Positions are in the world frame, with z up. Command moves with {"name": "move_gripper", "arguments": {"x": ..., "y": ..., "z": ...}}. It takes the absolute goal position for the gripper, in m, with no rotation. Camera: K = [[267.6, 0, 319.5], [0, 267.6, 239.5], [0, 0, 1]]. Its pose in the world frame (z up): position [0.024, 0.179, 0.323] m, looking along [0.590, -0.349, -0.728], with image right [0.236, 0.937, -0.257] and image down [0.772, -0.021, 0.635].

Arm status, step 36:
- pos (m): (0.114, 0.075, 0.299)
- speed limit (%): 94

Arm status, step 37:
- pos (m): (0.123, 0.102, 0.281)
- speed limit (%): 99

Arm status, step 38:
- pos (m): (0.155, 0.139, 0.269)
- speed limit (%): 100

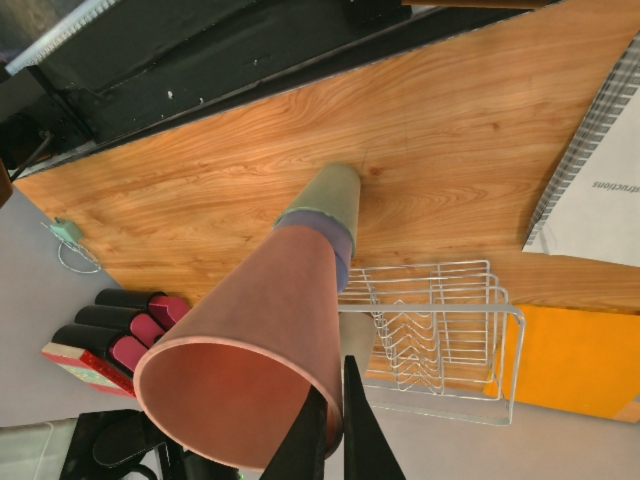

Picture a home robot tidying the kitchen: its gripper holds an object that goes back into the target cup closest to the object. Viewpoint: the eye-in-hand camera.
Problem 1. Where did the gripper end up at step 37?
(0.123, 0.102, 0.281)
